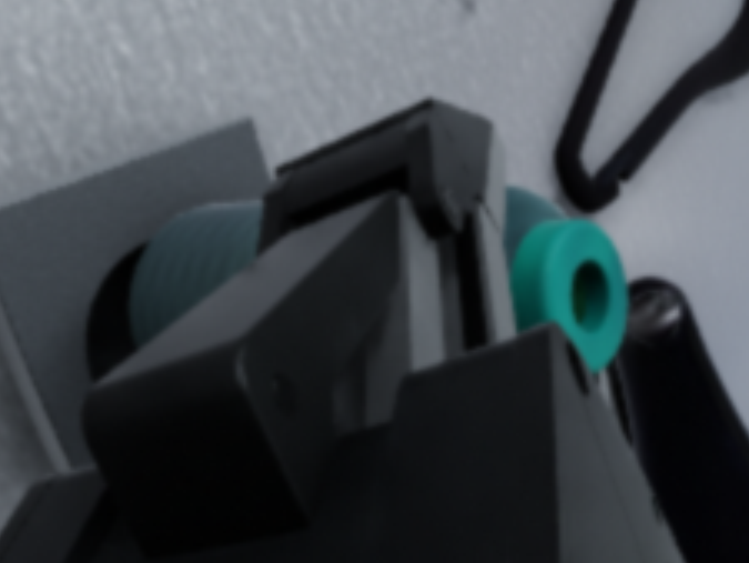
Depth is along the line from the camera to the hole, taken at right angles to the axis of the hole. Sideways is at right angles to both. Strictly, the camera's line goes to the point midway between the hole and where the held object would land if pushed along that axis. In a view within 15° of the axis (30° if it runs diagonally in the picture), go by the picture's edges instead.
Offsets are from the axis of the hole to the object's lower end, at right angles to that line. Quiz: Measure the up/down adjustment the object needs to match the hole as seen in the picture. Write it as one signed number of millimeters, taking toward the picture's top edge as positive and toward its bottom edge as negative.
-10.1 mm
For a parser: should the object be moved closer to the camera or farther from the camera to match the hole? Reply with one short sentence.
It should be moved closer to the camera.
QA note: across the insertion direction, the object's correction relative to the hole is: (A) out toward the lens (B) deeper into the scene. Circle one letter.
A
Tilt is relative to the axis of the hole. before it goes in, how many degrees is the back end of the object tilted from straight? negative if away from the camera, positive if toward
-6°
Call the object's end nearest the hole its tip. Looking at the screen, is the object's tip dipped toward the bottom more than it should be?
Yes
